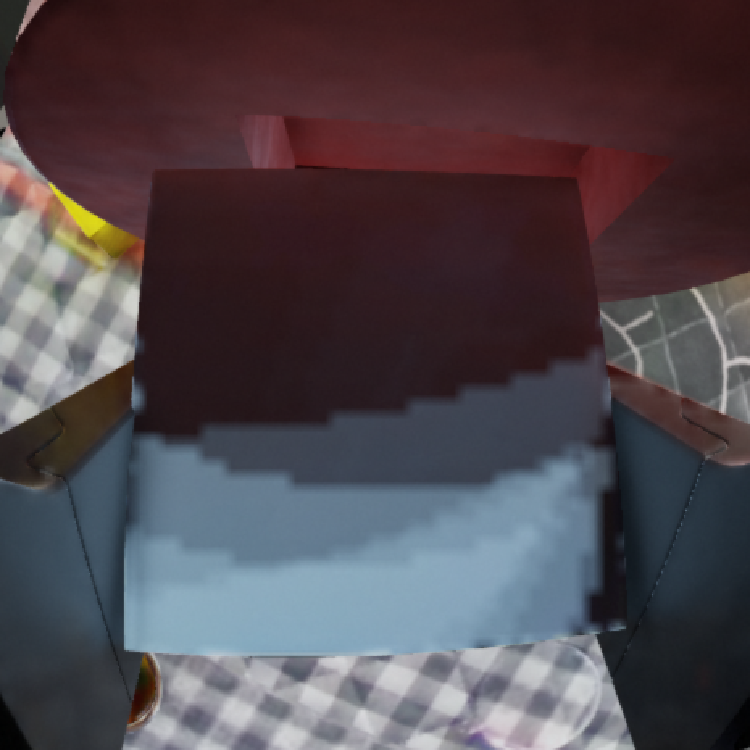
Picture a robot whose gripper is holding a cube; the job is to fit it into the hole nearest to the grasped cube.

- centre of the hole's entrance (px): (438, 211)
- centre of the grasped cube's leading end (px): (354, 256)
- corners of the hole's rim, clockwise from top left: (231, 113), (677, 157), (560, 273), (283, 248)
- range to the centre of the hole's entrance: 11.5 cm
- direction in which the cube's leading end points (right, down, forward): [-0.01, -0.94, 0.34]
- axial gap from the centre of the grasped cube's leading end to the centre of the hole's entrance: 8 mm
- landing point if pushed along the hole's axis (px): (358, 212)

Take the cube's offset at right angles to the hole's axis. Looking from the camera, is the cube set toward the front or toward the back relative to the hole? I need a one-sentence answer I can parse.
It is set toward the back.

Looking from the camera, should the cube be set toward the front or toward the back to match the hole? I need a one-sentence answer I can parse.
It should be set toward the front.

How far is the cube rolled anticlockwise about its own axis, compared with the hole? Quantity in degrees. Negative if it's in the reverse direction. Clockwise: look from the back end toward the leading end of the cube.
-4.8

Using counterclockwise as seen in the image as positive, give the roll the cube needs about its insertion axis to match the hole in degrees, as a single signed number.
4.8

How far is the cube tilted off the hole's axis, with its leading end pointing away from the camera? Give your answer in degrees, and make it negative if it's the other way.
6.7

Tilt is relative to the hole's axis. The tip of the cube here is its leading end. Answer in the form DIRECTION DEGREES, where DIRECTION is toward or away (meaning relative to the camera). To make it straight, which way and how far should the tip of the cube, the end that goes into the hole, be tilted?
toward 6.7

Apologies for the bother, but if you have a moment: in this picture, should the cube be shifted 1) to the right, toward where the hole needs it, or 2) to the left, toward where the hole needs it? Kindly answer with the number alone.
1

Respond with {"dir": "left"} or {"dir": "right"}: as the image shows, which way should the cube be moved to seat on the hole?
{"dir": "right"}

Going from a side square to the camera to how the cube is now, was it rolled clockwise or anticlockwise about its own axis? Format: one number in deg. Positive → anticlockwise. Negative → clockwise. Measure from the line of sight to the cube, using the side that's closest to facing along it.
-4.9

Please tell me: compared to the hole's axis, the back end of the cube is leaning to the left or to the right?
right

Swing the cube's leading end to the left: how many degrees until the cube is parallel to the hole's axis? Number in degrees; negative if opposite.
-7.1
